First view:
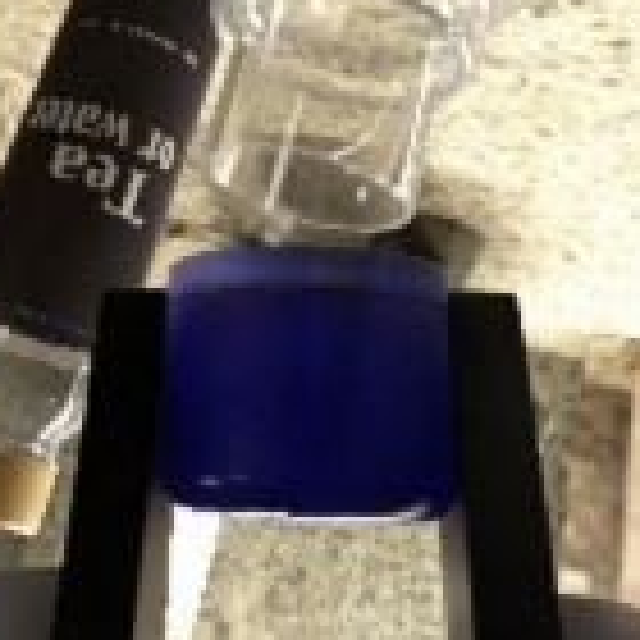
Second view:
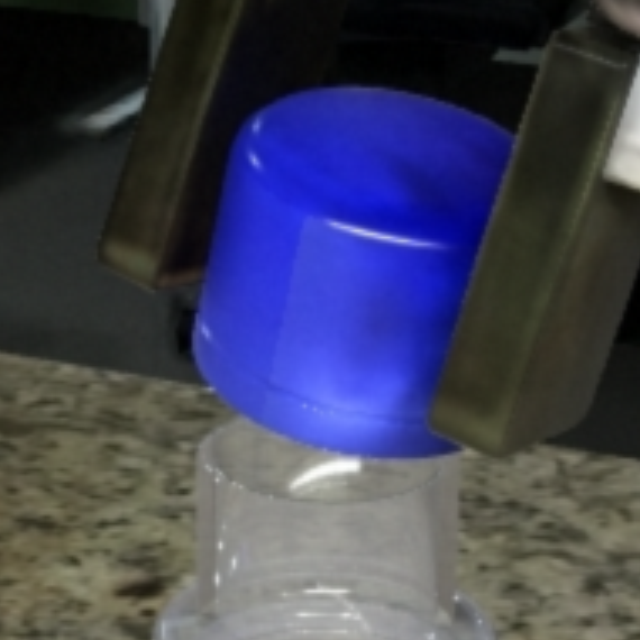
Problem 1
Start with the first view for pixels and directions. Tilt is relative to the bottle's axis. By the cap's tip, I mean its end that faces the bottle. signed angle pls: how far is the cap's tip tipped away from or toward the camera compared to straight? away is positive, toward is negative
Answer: -3°
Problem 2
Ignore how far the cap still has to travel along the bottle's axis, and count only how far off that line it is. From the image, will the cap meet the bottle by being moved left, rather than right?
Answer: Yes
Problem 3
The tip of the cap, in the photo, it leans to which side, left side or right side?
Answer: left
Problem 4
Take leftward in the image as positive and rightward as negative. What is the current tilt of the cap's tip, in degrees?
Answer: 13°
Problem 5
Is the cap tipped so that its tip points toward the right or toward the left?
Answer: Its tip points toward the left.
